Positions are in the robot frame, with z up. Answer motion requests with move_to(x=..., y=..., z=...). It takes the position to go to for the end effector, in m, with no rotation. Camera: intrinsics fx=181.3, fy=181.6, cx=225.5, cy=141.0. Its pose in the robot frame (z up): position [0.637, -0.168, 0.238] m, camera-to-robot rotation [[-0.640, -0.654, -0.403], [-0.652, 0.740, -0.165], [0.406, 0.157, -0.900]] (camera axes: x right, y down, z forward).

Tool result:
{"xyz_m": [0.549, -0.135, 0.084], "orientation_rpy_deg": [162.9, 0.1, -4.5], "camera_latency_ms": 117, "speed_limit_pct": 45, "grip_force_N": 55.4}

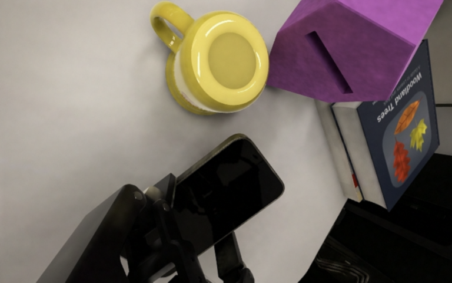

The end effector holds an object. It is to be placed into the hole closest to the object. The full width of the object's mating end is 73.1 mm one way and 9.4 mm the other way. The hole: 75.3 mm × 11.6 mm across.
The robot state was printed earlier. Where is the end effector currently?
[0.549, -0.135, 0.084]
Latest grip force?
55.4 N
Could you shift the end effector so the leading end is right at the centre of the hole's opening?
move_to(x=0.558, y=-0.242, z=0.080)
